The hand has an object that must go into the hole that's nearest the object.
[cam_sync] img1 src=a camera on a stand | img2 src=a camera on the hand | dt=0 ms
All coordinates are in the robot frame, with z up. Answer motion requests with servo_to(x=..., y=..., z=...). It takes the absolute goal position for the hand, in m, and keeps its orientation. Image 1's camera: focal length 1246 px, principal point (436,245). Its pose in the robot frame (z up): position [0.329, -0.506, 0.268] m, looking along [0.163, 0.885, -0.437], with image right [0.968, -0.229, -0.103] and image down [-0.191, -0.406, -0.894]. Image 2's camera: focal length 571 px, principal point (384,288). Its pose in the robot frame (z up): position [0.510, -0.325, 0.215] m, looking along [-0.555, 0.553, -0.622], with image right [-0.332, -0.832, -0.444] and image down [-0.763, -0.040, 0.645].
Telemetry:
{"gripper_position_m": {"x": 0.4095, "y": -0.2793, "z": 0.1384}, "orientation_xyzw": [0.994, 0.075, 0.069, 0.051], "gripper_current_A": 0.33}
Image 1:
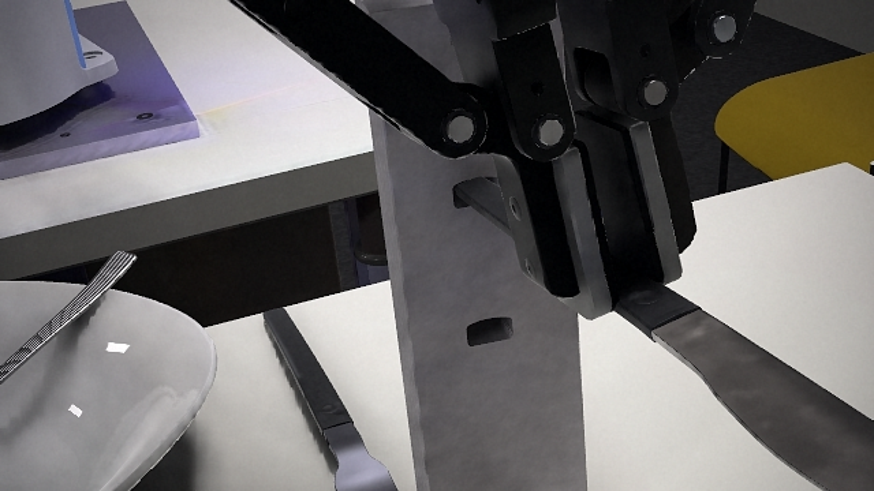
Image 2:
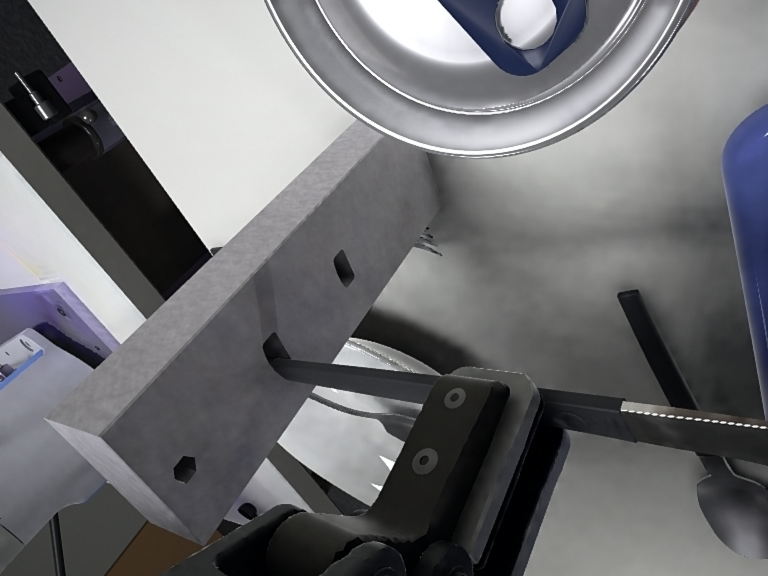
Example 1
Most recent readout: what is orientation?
[0.994, 0.075, 0.069, 0.051]
